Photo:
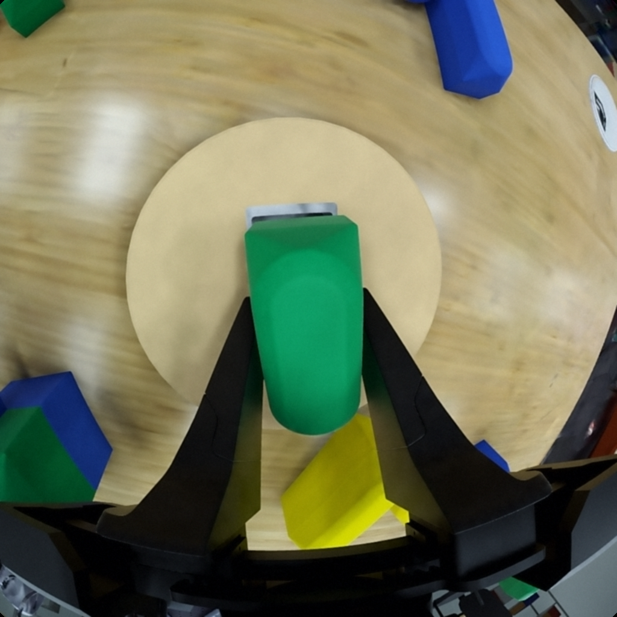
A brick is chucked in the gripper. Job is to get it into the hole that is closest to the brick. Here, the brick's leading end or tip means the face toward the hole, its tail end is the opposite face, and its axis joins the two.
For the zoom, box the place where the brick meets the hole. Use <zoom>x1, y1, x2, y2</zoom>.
<zoom>200, 170, 470, 440</zoom>
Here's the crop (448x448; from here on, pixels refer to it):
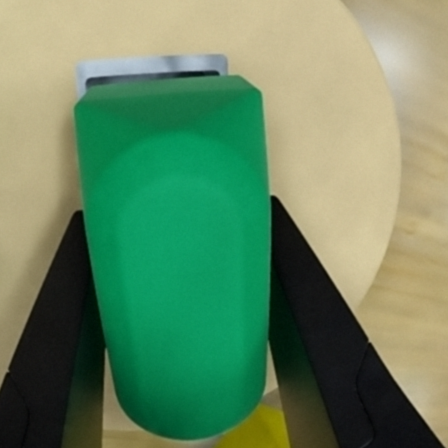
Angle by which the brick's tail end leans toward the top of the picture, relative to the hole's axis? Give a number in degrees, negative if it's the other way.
-7
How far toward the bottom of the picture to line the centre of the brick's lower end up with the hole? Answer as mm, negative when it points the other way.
-0.3
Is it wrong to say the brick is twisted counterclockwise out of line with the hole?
No
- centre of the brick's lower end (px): (176, 224)
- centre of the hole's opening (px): (161, 203)
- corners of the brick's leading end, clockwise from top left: (87, 86), (243, 74), (247, 333), (123, 344)
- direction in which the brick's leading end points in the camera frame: [-0.05, -0.42, 0.91]
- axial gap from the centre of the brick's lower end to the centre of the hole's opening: 17.6 mm
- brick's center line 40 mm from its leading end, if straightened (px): (231, 302)
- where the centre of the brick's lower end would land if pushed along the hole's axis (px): (162, 204)
